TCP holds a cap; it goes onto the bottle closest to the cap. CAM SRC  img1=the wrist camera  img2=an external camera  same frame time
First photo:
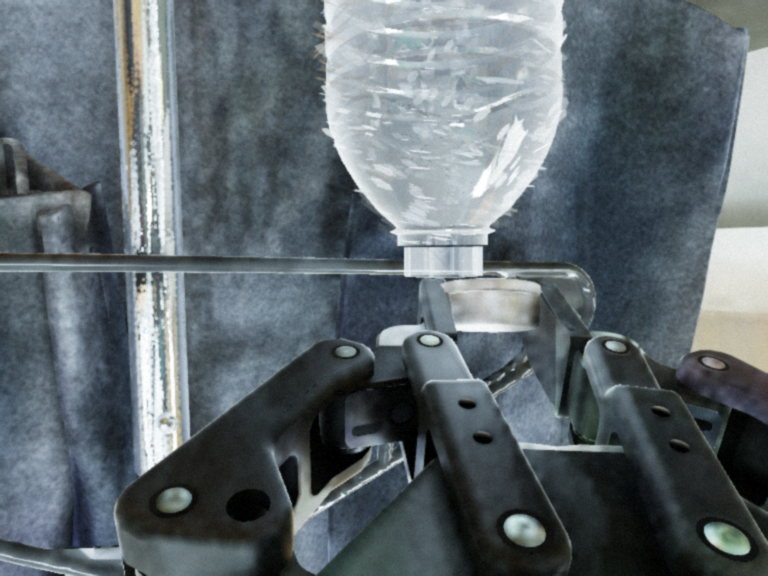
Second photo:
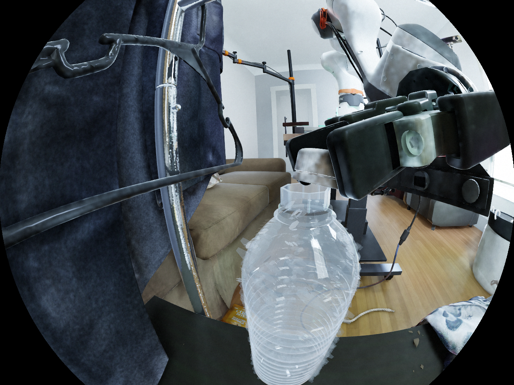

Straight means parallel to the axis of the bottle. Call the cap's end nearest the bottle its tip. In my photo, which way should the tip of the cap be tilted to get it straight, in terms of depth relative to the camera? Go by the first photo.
Toward the camera
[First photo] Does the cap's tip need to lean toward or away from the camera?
It needs to lean toward the camera.
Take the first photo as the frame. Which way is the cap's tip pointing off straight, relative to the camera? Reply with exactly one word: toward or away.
away
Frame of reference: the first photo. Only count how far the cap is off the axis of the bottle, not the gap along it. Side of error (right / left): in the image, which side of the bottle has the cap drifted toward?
Right
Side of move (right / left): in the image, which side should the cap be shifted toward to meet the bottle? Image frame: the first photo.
Left
